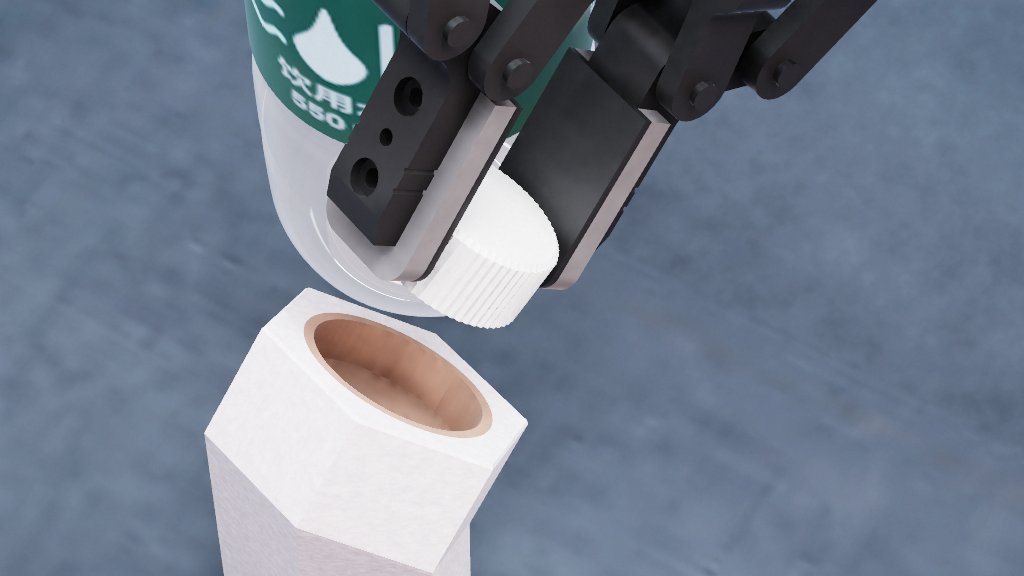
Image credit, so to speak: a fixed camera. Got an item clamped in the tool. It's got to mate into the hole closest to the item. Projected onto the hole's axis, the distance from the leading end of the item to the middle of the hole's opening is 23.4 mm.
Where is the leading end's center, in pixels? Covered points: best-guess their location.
[442, 263]

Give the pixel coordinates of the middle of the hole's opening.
[398, 374]

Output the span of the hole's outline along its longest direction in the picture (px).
190

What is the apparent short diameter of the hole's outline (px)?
70

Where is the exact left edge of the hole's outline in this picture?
[315, 327]

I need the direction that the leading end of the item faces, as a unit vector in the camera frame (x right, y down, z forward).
[-0.55, 0.70, 0.44]

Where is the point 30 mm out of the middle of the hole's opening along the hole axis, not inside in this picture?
[479, 232]

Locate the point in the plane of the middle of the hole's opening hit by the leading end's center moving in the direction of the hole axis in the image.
[379, 374]

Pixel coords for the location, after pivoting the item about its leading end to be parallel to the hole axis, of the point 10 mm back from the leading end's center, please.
[469, 215]

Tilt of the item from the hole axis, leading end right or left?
Left

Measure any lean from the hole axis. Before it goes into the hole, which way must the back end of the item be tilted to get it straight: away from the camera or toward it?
The back end must be tilted 7° away from the camera.

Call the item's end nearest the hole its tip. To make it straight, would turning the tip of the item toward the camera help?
Yes

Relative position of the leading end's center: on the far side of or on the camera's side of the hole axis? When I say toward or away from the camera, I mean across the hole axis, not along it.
Camera's side

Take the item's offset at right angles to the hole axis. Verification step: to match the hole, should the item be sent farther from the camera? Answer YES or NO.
YES
